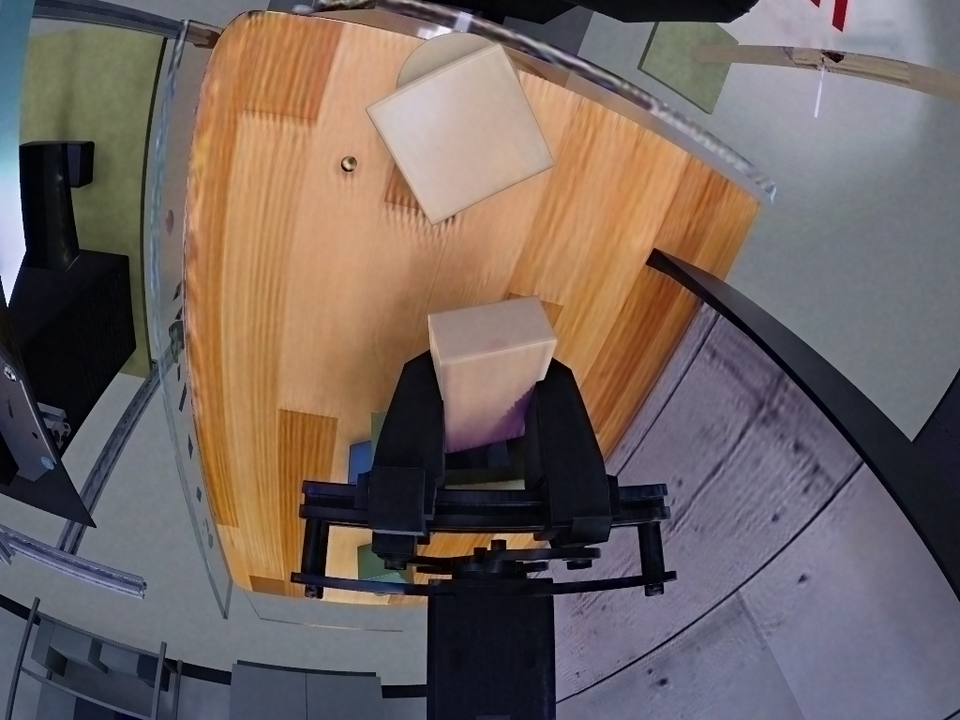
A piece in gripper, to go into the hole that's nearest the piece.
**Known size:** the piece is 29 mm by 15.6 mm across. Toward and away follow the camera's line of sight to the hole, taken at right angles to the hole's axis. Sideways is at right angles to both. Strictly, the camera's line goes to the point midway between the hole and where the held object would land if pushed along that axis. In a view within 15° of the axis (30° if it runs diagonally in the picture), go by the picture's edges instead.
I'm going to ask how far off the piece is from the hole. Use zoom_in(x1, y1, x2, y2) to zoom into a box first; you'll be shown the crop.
zoom_in(370, 290, 580, 500)
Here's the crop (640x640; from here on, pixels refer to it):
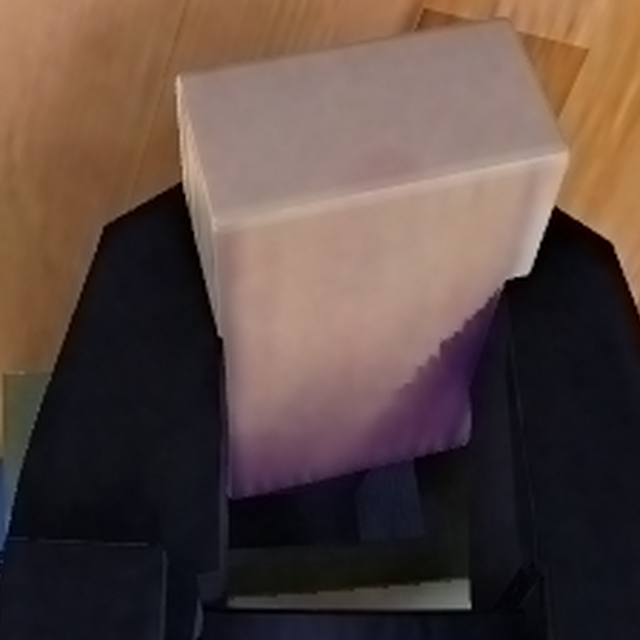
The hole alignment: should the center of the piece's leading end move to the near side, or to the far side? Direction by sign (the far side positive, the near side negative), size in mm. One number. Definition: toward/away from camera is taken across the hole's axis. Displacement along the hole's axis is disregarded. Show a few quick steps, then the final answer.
Leading end at [333, 417], hole at [294, 478]
Gap along the axis ≈ 7.1 mm
Pushed straight in, it lands at [323, 437]
Its miss has a component of 49.1 px to the far side
Scale that way ≈ 7.54 px/mm
Offset = 49.1 / 7.54 = 6.5 mm
So: -6.5
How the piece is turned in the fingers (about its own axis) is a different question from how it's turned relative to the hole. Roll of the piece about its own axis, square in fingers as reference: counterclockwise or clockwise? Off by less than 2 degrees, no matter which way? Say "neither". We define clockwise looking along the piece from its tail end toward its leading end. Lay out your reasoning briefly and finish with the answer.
Across its leading end, its midline runs from [215, 444] to [448, 390]
Square in the fingers, that would run from [212, 415] to [454, 419]
So it's rolled about 15° counterclockwise
So: Counterclockwise
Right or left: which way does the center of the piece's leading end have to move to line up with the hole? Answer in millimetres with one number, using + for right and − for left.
-1.0
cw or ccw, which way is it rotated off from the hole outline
ccw
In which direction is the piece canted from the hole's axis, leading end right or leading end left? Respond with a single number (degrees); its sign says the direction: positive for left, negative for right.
-8
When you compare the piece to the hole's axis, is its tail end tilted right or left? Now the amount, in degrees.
8 degrees left
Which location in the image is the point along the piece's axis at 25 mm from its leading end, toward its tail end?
[345, 319]
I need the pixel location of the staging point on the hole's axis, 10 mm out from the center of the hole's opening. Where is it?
[307, 451]
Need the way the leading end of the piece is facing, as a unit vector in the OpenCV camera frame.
[-0.05, 0.54, 0.84]
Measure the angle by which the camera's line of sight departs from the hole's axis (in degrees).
20
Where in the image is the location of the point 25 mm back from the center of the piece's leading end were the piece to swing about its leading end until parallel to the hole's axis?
[376, 330]
